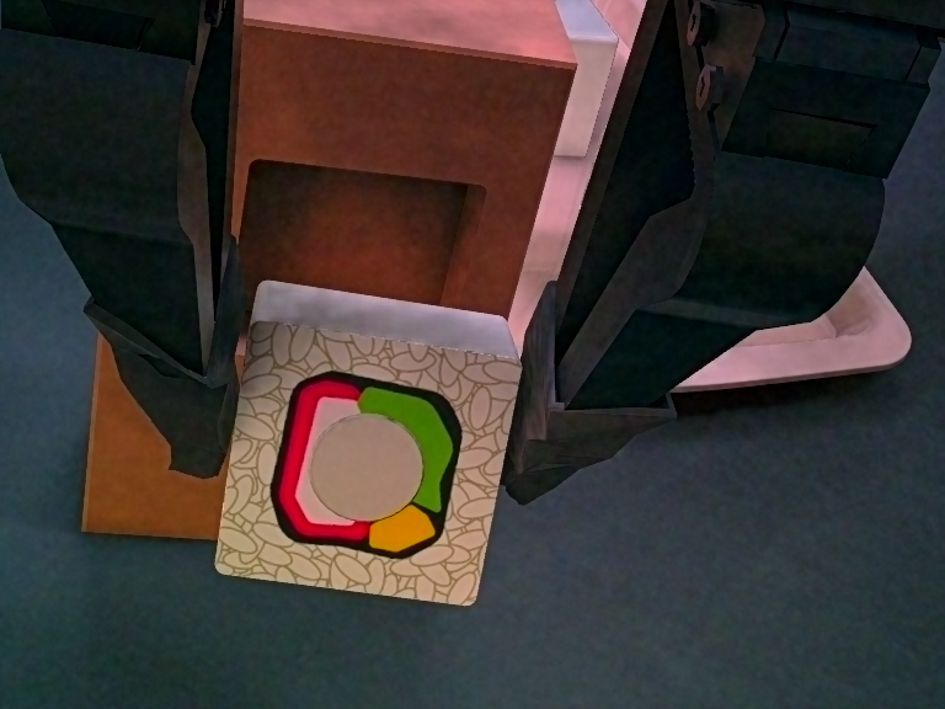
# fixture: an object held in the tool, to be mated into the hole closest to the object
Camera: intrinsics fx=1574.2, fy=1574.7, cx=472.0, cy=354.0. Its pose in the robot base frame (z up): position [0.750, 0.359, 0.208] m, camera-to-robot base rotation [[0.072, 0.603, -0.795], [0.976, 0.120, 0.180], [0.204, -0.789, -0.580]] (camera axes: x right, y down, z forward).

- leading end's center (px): (365, 415)
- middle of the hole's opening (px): (351, 271)
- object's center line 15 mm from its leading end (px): (366, 451)
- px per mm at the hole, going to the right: 6.1
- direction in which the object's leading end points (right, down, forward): [-0.08, -0.30, 0.95]
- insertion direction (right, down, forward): [-0.12, -0.61, 0.78]
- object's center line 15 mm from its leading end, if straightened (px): (372, 482)
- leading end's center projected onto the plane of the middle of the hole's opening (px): (350, 286)
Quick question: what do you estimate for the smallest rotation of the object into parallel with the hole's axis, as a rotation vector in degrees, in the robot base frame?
[-1, 19, 7]
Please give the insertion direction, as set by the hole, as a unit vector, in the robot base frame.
[-1.00, -0.05, 0.00]
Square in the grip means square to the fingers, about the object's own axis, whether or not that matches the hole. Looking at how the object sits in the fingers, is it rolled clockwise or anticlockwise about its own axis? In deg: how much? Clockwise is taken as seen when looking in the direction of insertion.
0.2° anticlockwise
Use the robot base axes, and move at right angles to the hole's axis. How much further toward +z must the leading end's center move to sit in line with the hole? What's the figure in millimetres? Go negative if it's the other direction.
3.0
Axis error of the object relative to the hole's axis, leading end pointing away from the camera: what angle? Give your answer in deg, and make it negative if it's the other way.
20.4
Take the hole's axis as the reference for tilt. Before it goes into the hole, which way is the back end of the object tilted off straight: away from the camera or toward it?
The back end is tilted 20.4° toward the camera.
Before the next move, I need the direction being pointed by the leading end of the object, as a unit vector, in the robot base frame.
[-0.94, 0.06, -0.33]
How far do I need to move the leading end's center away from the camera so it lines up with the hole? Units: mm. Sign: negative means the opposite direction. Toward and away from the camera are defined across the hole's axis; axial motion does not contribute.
-3.0
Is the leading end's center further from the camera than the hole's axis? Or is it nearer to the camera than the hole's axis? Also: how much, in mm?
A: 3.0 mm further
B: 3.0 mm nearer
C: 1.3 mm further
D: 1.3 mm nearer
A
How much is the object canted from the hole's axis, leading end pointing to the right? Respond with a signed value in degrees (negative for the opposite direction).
1.5
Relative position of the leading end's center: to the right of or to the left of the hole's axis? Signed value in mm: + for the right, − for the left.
-0.5
